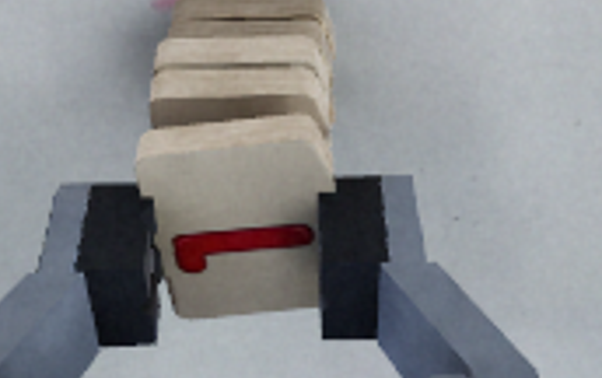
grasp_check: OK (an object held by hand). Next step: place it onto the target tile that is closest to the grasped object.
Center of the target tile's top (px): (243, 169)
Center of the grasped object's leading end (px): (248, 206)
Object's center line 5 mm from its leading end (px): (247, 231)
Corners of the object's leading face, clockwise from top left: (135, 130), (326, 109), (349, 275), (179, 292)
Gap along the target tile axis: 10 mm
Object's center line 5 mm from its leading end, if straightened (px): (247, 234)
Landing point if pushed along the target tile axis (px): (250, 155)
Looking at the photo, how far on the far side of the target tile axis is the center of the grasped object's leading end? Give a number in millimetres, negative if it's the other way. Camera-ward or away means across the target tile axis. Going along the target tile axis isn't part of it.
-4
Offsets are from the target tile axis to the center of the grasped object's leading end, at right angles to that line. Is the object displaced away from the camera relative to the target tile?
No
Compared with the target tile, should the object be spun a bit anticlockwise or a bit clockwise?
clockwise
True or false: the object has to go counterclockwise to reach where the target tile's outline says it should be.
False.
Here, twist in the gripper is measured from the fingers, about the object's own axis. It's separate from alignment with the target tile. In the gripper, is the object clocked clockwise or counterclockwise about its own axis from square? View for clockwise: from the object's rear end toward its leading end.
Counterclockwise
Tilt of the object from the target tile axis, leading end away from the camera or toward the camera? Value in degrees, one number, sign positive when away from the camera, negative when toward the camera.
8
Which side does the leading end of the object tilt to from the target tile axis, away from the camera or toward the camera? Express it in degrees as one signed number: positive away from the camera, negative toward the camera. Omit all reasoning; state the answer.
8
